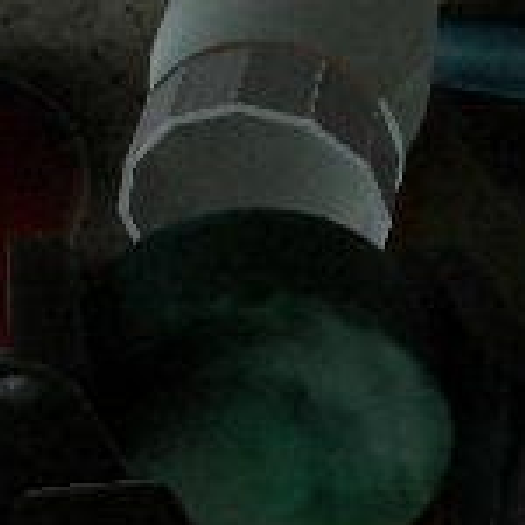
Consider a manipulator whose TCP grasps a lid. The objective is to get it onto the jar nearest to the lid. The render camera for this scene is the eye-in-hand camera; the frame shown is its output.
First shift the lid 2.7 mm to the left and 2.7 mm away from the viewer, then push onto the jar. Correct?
Not yet. Swing the lid's rear end 17.0° to the left and 5.8° away from the viewer, pivoting on its leading end. Then make that move, and guide it straight on.
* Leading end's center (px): (239, 350)
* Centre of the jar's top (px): (249, 216)
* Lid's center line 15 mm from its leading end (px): (260, 443)
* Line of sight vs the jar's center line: 39.6°
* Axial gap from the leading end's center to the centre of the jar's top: 27.6 mm
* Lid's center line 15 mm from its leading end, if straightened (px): (216, 445)
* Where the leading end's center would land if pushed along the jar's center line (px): (273, 205)
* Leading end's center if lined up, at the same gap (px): (212, 359)
